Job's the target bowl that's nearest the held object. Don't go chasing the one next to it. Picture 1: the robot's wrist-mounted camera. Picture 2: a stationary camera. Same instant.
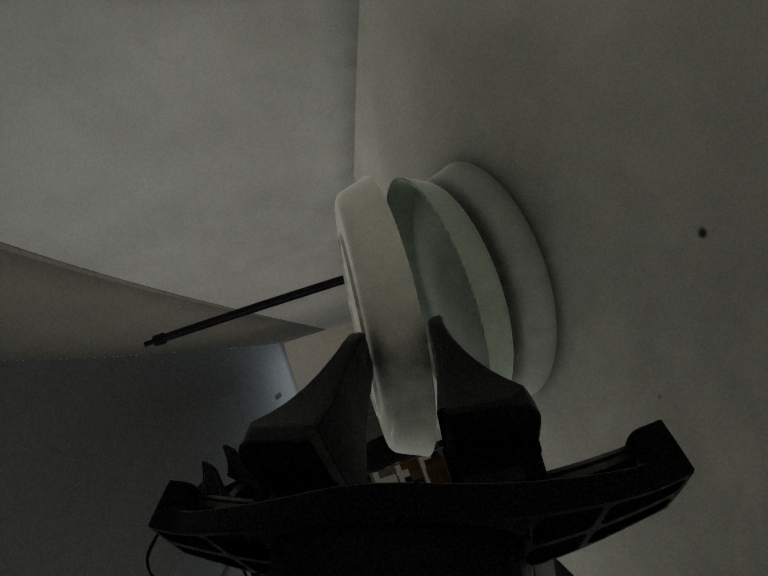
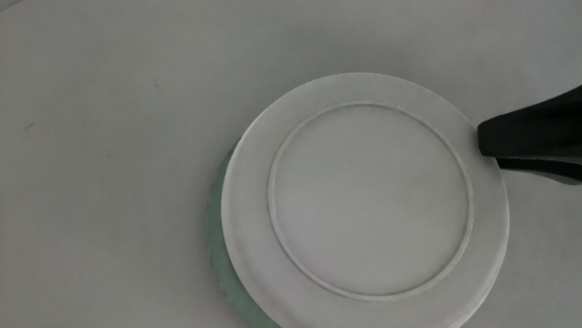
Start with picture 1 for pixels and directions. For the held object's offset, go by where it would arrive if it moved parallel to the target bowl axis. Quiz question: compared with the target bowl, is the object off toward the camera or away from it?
Toward it
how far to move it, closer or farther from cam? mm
farther, 17.3 mm
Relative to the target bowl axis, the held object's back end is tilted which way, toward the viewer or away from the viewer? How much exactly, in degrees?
1 deg toward
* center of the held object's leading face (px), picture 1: (390, 317)
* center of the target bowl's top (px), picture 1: (427, 304)
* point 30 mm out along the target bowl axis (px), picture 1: (388, 317)
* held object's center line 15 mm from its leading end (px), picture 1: (367, 322)
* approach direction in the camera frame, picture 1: [0.95, -0.30, 0.13]
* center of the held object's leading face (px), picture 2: (363, 200)
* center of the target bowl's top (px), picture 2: (333, 219)
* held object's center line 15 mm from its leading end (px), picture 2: (367, 195)
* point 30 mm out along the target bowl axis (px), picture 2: (340, 214)
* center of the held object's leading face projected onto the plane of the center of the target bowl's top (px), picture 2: (353, 206)
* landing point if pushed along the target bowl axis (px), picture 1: (433, 303)
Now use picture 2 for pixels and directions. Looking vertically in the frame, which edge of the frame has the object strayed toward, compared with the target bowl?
The top edge
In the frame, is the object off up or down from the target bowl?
up
